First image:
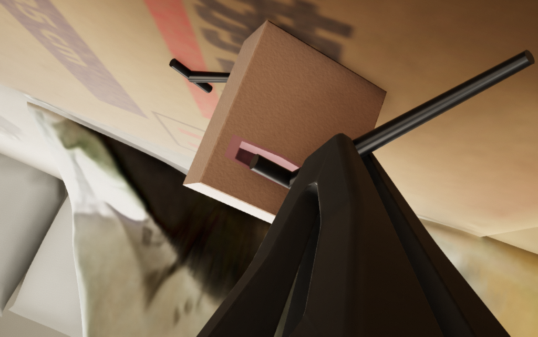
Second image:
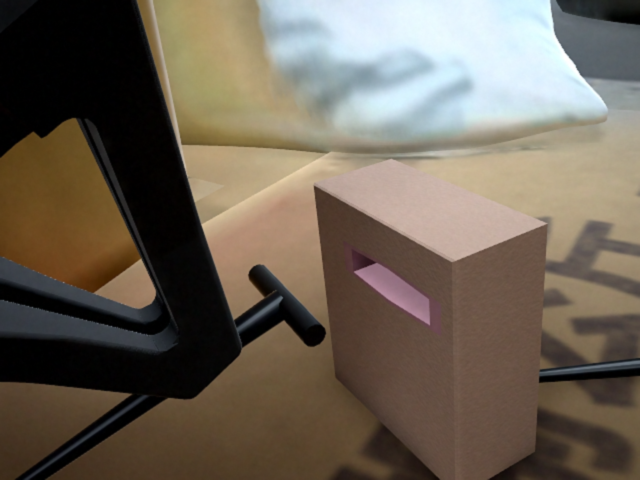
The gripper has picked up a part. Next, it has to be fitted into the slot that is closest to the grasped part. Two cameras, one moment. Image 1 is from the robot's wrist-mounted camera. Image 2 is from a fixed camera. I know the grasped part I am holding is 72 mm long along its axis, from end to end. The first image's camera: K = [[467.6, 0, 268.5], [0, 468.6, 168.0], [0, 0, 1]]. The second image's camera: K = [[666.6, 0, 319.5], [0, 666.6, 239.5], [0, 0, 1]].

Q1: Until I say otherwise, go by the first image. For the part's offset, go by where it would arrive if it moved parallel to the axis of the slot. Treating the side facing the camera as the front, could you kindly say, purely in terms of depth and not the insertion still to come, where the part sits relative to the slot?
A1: In front of it
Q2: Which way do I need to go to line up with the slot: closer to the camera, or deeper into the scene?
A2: Deeper into the scene.
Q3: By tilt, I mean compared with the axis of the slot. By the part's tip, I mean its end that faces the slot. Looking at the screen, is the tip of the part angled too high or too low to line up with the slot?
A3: Too low
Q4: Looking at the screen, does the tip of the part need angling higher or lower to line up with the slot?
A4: Higher
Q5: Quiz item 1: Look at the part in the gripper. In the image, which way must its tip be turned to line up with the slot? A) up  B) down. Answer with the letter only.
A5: A
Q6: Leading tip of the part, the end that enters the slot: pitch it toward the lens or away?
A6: Away
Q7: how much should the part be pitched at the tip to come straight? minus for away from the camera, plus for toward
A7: -13°
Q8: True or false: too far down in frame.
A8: True
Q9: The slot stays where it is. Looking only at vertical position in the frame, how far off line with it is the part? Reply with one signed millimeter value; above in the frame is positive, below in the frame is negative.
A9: -5.8 mm
